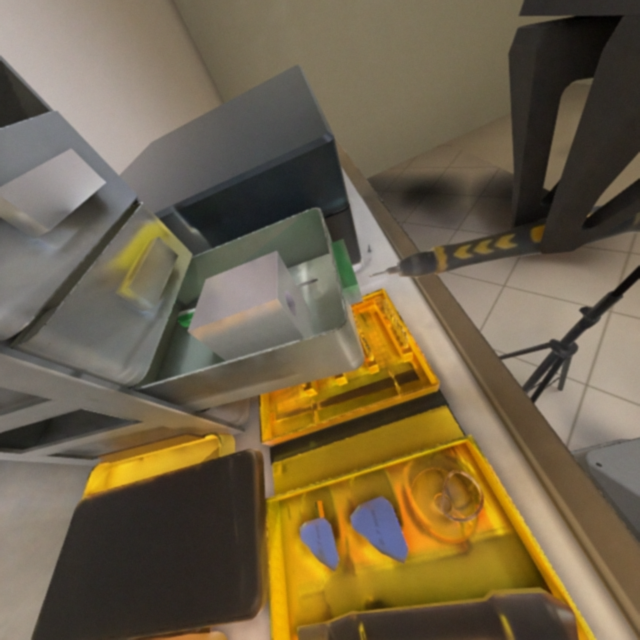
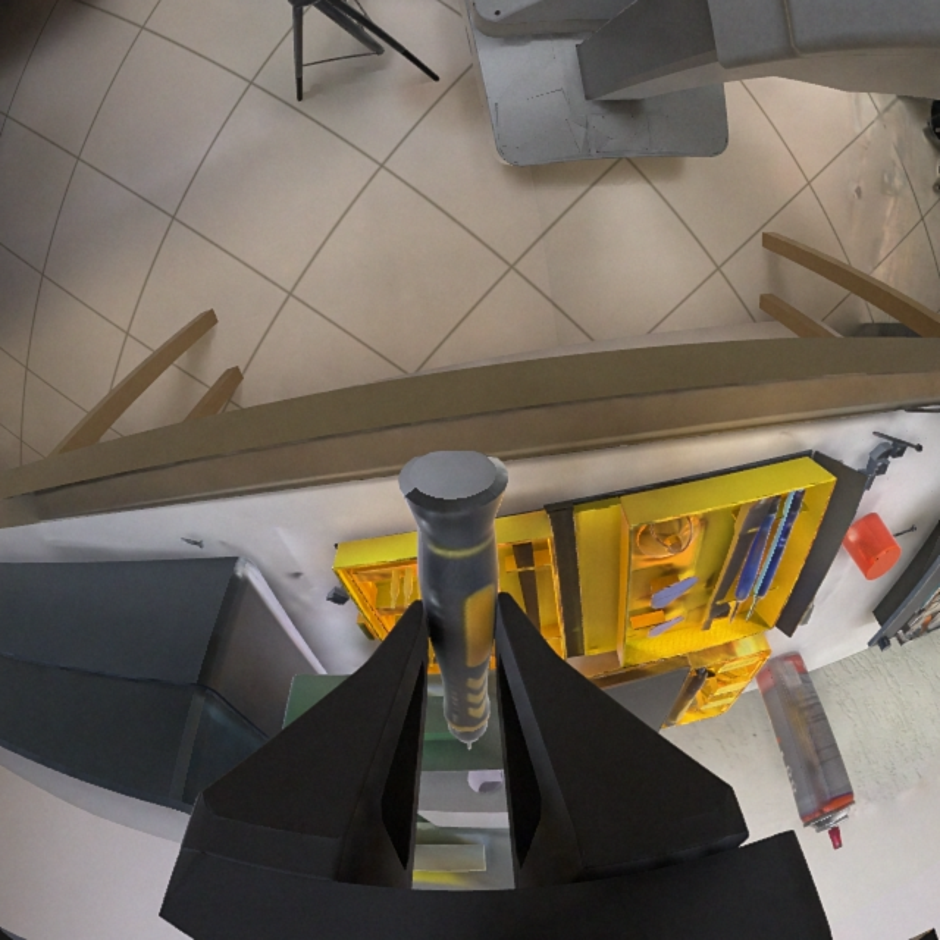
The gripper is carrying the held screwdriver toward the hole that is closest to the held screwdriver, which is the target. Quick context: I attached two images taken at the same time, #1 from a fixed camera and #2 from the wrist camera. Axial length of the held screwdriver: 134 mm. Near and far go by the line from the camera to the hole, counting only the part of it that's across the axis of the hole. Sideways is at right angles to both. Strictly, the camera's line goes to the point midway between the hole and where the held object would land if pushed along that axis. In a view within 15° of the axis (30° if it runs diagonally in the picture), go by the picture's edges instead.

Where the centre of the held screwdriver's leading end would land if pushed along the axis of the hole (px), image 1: [291, 303]
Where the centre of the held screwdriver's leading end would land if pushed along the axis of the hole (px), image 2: [484, 776]
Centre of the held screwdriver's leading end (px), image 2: [469, 747]
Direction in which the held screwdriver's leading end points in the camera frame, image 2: [0.02, 0.82, 0.58]
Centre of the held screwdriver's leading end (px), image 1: [369, 276]
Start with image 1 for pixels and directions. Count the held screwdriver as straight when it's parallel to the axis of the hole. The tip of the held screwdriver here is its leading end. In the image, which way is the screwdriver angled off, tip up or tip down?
Tip up
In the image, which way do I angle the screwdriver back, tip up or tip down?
Tip down
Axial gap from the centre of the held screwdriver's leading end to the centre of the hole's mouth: 50.2 mm
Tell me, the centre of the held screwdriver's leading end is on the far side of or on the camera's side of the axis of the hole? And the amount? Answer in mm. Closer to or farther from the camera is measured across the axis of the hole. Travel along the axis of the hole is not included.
0.5 mm to the far side
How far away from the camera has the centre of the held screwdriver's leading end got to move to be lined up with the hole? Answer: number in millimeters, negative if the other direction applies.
-0.5
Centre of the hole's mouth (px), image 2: [485, 777]
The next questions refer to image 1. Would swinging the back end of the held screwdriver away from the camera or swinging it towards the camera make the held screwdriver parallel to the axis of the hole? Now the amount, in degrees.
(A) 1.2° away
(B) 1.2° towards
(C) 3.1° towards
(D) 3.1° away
D
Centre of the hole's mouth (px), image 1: [291, 303]
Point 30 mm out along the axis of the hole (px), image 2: [476, 761]
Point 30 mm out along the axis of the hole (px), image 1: [336, 287]
